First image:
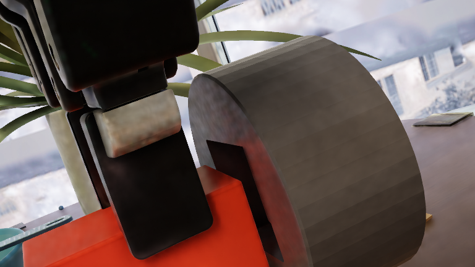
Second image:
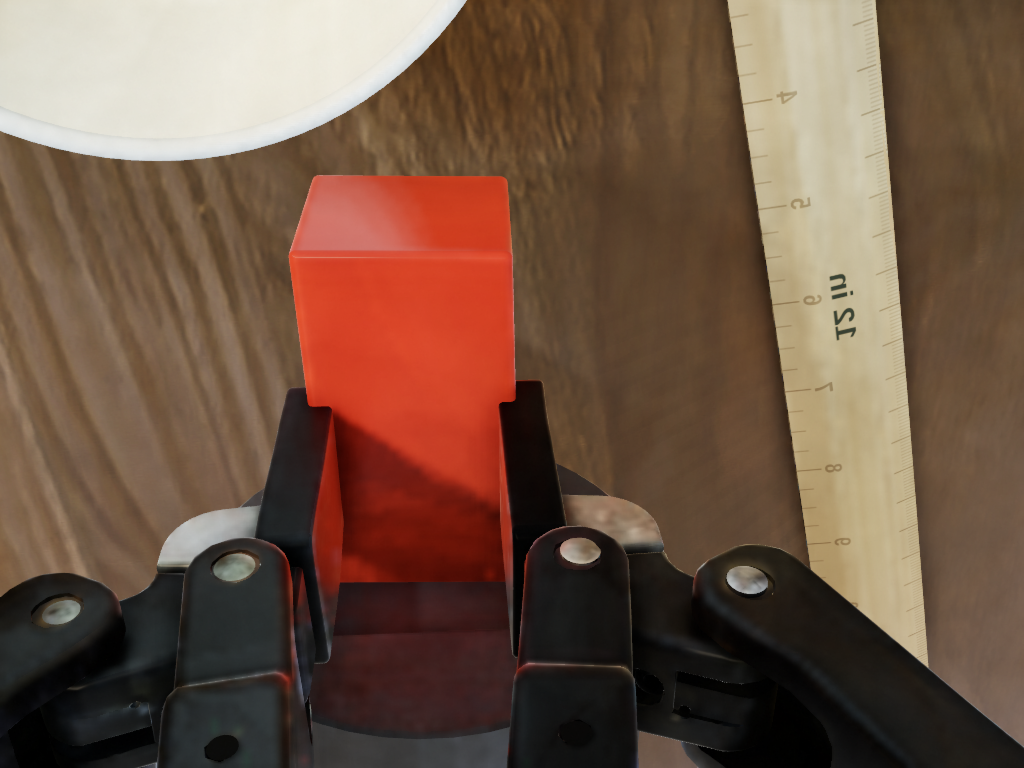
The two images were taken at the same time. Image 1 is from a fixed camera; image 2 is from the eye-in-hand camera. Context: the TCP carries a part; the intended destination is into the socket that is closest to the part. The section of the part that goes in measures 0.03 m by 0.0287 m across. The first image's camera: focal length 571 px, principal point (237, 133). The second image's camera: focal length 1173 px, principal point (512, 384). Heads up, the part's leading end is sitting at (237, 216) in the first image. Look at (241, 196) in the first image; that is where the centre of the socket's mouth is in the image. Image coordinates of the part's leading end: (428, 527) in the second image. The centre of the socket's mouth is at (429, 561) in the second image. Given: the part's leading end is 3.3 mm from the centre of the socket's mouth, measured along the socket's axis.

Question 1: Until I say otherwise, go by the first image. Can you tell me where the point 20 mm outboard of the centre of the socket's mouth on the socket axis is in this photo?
(178, 224)
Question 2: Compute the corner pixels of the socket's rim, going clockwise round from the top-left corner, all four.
(205, 139), (244, 146), (285, 263), (240, 235)
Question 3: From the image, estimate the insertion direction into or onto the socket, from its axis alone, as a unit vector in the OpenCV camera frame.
[0.88, -0.36, 0.30]
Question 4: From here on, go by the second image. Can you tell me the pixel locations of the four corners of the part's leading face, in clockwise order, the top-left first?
(347, 477), (514, 477), (519, 584), (329, 585)
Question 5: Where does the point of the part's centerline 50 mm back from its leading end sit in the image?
(421, 253)
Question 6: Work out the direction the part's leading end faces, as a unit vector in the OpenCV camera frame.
[-0.02, 0.86, 0.52]
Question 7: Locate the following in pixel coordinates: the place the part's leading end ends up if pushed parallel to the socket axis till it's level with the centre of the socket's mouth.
(428, 543)
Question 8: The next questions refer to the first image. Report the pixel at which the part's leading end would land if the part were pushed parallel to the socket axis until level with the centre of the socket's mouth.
(247, 212)
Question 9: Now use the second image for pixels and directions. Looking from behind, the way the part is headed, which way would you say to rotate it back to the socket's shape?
Counterclockwise.
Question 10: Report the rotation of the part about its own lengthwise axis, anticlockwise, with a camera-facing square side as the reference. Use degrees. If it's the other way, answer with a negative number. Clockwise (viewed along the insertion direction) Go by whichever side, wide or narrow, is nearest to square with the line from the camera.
-3
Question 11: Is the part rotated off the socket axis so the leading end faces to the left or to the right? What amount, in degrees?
right, 1°
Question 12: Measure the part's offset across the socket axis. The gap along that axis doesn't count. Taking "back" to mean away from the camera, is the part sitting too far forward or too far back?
too far back
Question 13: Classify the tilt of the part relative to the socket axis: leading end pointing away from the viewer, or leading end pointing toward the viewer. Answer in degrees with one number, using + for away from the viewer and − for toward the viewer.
0
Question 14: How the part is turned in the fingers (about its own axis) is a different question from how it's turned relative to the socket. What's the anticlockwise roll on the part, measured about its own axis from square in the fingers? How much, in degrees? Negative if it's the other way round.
-2
